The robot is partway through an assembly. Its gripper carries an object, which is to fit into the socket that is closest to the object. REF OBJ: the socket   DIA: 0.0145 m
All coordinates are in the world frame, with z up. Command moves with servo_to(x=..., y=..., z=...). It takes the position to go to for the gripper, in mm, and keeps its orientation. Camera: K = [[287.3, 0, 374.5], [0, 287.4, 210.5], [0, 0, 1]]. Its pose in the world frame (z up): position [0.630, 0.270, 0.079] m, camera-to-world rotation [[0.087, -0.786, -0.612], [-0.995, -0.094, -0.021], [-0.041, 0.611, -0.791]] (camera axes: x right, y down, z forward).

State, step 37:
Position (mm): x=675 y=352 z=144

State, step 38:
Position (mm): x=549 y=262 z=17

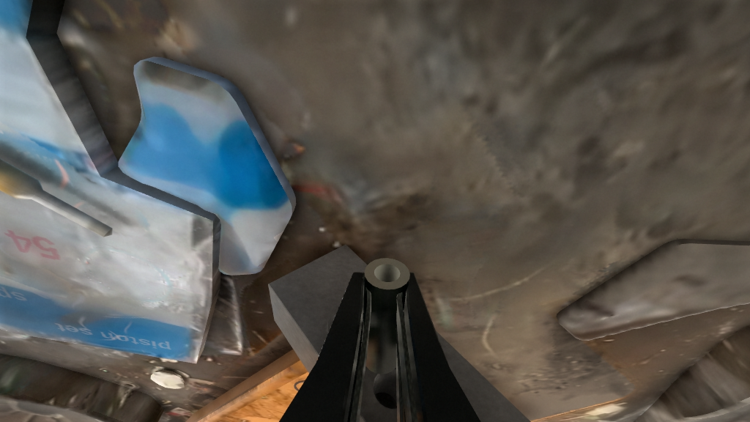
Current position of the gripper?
x=549 y=262 z=17
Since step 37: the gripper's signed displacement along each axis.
x=-126 y=-90 z=-127
